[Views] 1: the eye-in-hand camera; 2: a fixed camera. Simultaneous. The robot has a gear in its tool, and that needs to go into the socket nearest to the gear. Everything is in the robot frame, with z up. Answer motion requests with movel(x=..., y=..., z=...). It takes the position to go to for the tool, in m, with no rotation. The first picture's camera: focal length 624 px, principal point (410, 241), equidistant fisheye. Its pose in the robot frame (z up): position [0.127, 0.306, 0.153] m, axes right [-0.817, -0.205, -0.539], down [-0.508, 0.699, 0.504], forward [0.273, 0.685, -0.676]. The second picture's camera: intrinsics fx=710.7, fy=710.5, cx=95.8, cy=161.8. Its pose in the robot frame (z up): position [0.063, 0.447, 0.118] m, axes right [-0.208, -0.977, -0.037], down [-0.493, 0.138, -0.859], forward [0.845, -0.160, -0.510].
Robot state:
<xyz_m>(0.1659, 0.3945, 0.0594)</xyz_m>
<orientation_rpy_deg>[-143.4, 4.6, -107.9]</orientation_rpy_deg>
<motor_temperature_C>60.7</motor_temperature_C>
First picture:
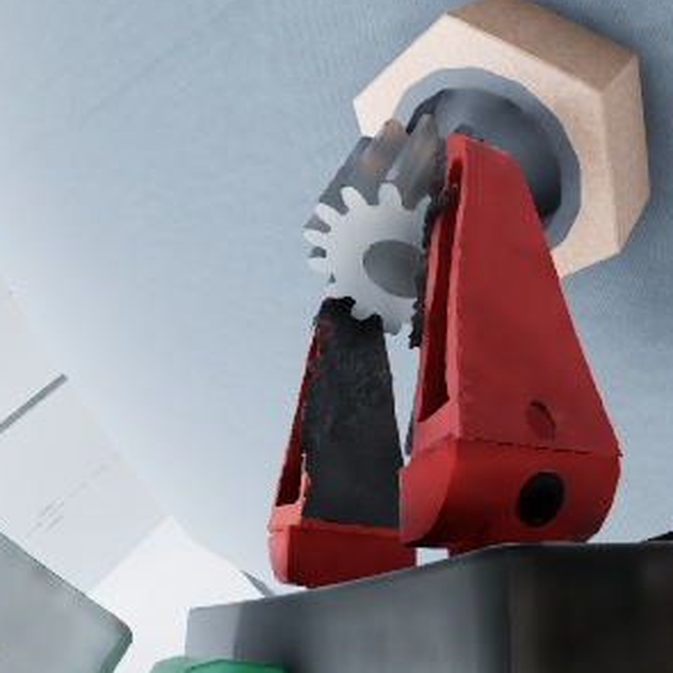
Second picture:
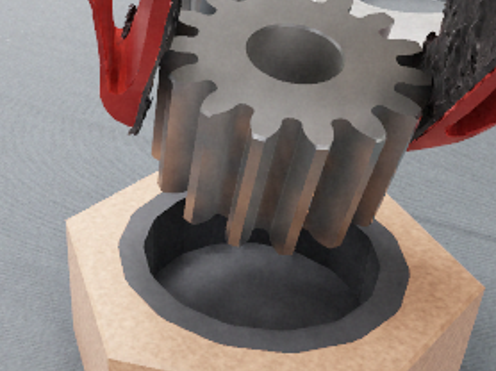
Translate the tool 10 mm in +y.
movel(x=0.1659, y=0.4045, z=0.0594)
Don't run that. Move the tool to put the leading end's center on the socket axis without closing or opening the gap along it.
movel(x=0.1633, y=0.3955, z=0.0594)
